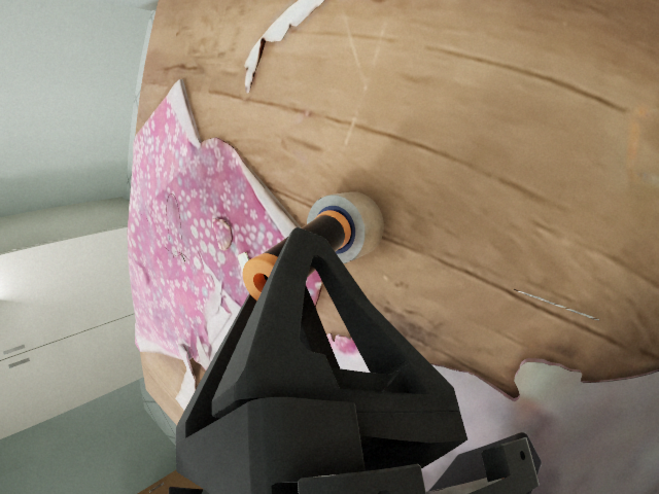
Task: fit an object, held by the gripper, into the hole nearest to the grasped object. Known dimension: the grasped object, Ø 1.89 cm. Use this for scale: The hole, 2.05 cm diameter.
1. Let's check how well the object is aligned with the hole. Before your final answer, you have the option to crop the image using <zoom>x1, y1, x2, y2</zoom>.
<zoom>190, 140, 390, 340</zoom>
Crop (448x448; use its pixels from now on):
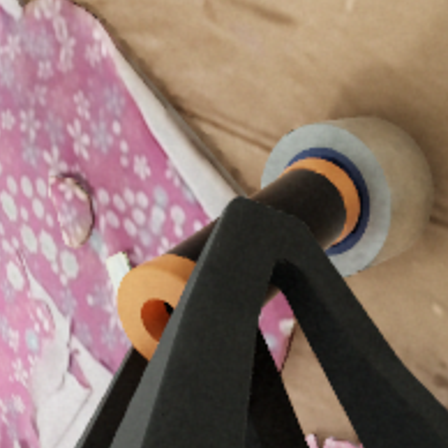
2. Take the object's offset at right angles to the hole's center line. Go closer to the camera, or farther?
Farther.
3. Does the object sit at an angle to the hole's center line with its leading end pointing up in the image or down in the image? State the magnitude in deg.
up, 11.7°
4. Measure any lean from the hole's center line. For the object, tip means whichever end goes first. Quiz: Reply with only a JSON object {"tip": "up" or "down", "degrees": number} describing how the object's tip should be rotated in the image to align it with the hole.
{"tip": "down", "degrees": 11.7}
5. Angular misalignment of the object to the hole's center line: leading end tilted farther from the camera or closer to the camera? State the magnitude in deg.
farther, 4.1°
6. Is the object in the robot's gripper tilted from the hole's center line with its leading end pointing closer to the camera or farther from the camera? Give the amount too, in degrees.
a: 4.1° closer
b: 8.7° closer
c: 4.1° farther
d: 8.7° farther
c
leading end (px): (319, 200)
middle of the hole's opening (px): (322, 201)
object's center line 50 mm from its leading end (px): (187, 303)
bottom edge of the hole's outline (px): (335, 247)
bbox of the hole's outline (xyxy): [284, 154, 363, 247]
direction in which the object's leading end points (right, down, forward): [0.43, -0.37, 0.82]
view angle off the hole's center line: 34.7°
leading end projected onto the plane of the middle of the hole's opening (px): (327, 197)
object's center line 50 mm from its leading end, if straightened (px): (150, 248)
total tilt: 12.4°
